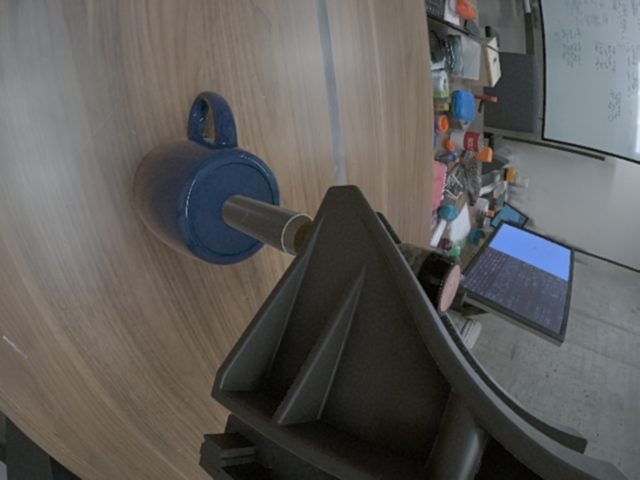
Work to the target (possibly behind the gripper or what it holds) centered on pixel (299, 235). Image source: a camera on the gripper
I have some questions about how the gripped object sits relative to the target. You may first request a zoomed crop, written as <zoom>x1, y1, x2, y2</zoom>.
<zoom>250, 170, 350, 270</zoom>
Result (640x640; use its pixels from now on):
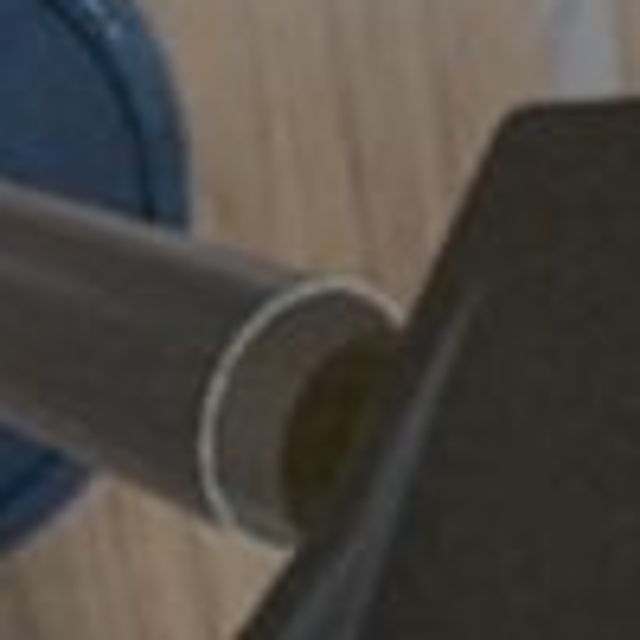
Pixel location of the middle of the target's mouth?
(318, 421)
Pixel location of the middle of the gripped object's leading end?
(370, 444)
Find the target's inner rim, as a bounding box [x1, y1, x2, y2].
[212, 290, 416, 549]
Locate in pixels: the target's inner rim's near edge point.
(223, 384)
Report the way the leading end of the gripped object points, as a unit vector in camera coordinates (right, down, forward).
[-0.71, -0.24, 0.66]
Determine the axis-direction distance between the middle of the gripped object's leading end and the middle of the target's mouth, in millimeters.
7
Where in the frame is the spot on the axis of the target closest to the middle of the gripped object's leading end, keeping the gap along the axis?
(393, 451)
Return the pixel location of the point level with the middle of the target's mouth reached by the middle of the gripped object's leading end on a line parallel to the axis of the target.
(295, 415)
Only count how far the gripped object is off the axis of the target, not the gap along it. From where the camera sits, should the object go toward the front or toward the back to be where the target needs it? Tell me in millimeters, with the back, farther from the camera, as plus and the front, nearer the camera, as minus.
+2 mm
